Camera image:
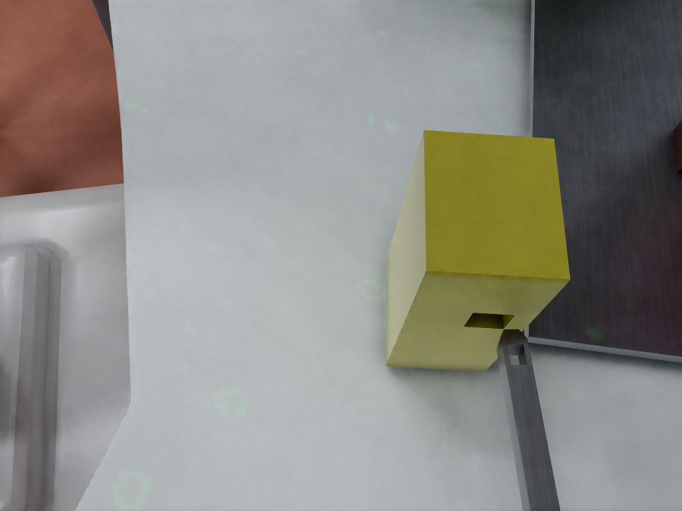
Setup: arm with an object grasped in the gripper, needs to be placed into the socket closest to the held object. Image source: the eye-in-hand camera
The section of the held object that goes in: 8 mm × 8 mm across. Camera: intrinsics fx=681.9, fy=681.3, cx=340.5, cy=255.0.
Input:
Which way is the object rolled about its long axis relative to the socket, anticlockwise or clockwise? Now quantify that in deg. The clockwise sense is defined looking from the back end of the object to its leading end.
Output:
anticlockwise, 4 degrees
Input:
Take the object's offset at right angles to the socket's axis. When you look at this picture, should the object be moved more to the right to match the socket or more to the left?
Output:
left
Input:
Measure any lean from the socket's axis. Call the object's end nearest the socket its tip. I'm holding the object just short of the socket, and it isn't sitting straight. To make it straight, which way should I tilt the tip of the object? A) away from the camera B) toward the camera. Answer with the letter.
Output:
B
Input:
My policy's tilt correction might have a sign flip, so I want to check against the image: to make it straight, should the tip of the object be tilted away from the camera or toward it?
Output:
The tip should be tilted toward the camera.
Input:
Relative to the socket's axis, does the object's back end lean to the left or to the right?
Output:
right
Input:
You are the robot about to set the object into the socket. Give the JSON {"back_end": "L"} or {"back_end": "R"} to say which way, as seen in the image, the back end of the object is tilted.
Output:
{"back_end": "R"}
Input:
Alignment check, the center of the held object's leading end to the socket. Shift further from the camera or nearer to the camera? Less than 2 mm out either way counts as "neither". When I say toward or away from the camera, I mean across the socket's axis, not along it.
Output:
further
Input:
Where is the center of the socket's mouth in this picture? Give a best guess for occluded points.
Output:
(488, 321)
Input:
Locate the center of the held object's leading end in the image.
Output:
(509, 332)
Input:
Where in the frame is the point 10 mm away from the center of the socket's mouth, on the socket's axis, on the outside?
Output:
(490, 350)
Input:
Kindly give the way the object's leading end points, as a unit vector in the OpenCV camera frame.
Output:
[-0.03, -0.84, 0.54]
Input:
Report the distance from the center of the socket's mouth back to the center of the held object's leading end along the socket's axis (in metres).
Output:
0.0057 m
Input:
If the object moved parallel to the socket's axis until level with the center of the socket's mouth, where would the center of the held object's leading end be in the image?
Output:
(508, 315)
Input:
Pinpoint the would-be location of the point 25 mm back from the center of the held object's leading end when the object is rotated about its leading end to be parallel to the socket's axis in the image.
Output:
(515, 412)
